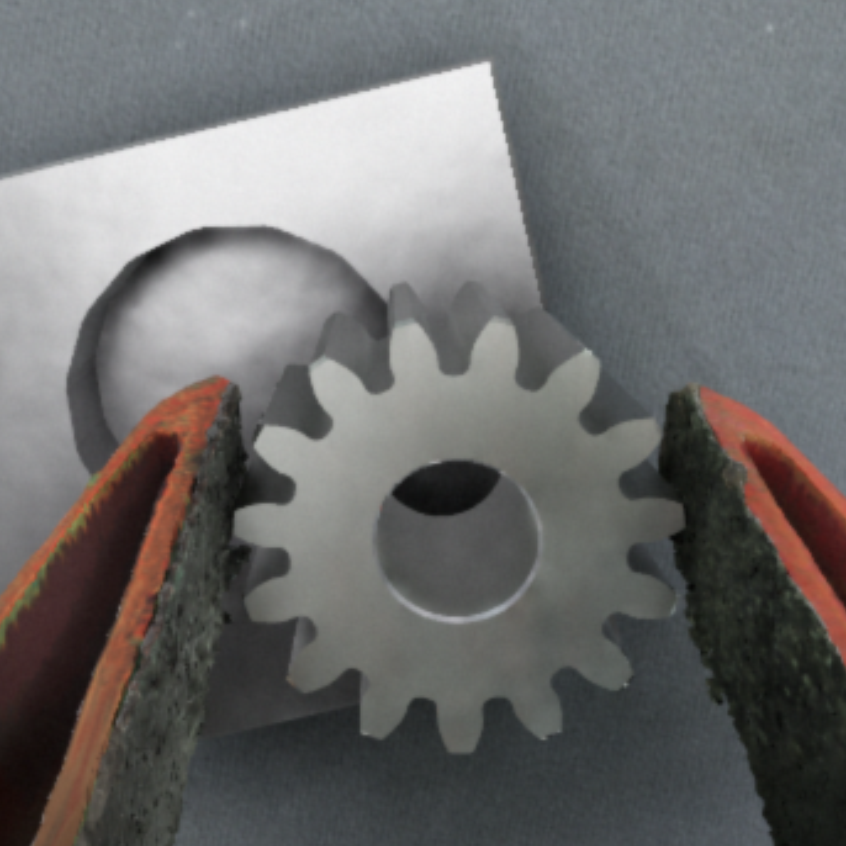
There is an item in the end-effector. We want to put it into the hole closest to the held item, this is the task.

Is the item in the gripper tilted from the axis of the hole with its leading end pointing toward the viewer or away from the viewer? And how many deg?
0°
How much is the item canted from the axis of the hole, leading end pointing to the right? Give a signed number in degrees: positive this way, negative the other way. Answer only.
3
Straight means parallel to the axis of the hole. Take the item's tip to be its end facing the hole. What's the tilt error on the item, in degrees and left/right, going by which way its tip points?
3° right
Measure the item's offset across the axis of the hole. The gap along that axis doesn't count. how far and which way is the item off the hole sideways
25.1 mm right
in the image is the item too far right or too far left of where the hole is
too far right
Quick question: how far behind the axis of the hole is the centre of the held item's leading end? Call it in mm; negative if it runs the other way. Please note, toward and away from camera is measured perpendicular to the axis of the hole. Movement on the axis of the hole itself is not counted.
3.6
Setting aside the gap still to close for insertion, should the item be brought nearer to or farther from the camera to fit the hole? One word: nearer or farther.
nearer
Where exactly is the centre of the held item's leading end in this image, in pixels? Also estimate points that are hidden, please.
(439, 453)
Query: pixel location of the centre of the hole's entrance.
(240, 396)
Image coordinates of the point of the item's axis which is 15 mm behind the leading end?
(449, 500)
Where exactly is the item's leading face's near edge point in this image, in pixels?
(441, 277)
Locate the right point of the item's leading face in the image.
(619, 455)
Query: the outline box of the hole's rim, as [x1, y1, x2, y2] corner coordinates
[66, 225, 411, 560]
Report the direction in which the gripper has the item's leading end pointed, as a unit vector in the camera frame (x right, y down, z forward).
[0.04, -0.11, 0.99]
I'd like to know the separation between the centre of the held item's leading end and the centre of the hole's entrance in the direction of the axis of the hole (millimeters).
13.6
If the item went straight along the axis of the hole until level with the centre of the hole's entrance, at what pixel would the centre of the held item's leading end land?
(428, 421)
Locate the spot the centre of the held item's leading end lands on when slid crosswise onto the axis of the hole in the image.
(229, 426)
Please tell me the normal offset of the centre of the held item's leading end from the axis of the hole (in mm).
25.4
